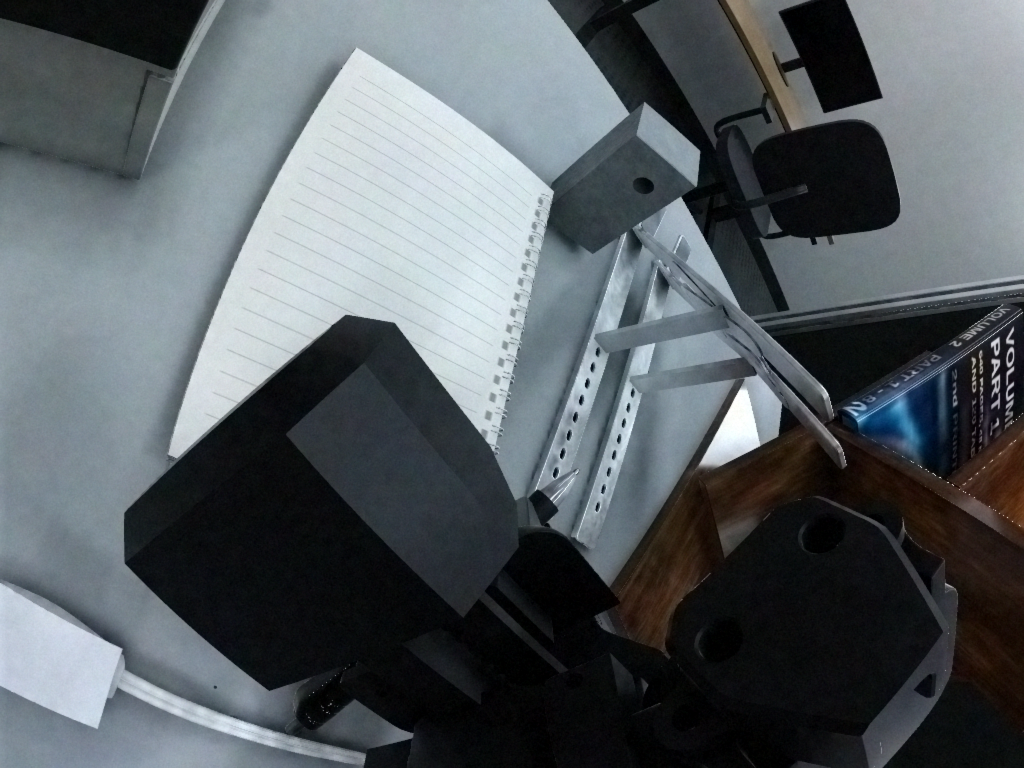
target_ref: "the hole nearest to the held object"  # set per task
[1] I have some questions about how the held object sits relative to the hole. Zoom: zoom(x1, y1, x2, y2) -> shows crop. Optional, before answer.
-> zoom(320, 140, 800, 620)
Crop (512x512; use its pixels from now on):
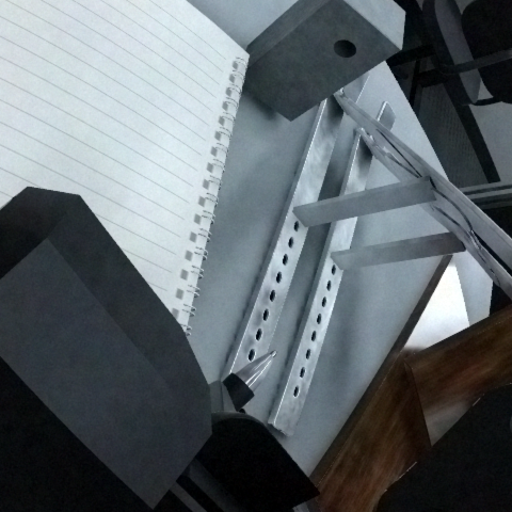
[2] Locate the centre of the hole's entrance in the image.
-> (344, 48)
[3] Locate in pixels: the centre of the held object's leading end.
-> (276, 350)
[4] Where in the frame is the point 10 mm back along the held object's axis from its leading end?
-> (256, 370)
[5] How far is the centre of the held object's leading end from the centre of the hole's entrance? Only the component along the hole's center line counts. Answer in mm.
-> 154.0 mm
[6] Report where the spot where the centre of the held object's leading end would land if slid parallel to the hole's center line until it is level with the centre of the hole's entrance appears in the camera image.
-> (349, 51)
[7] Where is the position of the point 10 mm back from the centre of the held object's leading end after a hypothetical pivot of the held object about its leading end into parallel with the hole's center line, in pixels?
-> (269, 377)
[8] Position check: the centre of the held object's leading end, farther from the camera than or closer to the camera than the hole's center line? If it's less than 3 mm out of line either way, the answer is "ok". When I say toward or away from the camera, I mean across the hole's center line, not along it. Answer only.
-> ok
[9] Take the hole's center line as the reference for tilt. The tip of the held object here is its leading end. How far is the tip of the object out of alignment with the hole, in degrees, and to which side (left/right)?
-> 28 degrees, right
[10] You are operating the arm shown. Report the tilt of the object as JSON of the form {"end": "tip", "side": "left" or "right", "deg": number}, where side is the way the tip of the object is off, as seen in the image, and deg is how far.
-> {"end": "tip", "side": "right", "deg": 28}
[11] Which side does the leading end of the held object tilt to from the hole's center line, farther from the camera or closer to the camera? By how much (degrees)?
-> 1° closer
